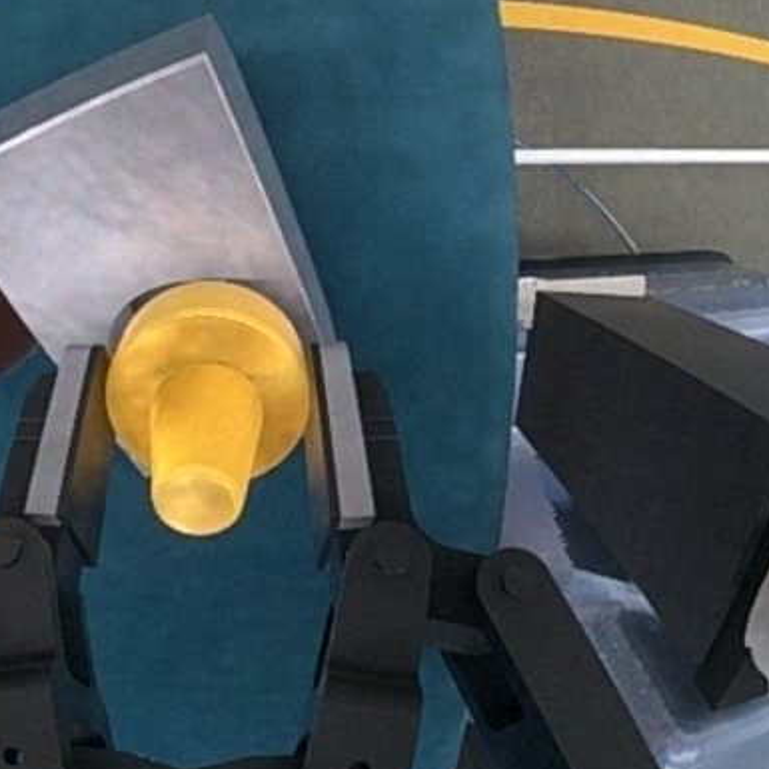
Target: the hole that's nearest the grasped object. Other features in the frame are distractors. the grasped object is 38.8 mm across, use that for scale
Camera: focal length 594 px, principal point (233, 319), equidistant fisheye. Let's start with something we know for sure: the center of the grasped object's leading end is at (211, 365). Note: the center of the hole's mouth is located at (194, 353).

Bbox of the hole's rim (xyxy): [107, 281, 282, 413]
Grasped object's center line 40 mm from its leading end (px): (199, 485)
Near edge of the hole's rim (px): (196, 281)
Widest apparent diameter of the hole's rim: 175 px
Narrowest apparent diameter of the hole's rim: 132 px
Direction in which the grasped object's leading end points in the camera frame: [0.01, -0.39, 0.92]
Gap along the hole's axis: 8 mm
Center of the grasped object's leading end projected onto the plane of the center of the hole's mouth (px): (211, 341)
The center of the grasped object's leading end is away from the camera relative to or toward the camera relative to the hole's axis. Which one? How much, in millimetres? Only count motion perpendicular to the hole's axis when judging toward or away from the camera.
Toward, 4 mm
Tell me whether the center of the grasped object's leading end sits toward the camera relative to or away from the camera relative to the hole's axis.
Toward
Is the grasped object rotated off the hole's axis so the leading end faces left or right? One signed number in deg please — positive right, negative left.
2
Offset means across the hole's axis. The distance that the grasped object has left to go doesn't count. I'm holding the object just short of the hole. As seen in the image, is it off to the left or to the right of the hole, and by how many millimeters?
To the right, 4 mm
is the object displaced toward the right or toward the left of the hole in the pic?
toward the right
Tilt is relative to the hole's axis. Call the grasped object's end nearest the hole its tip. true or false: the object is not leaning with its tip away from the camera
false
